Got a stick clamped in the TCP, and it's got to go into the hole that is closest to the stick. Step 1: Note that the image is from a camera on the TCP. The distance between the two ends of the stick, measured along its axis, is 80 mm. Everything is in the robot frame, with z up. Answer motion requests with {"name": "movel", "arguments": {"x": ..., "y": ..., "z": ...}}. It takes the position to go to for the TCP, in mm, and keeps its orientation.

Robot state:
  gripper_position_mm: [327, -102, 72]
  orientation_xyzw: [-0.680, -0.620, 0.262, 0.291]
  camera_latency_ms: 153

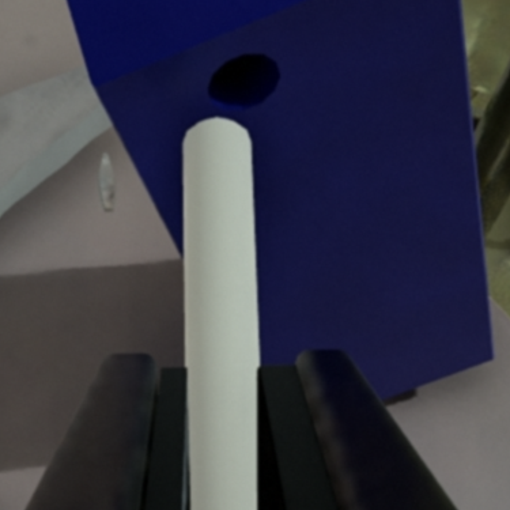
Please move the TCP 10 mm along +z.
{"name": "movel", "arguments": {"x": 327, "y": -102, "z": 82}}

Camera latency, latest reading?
153 ms
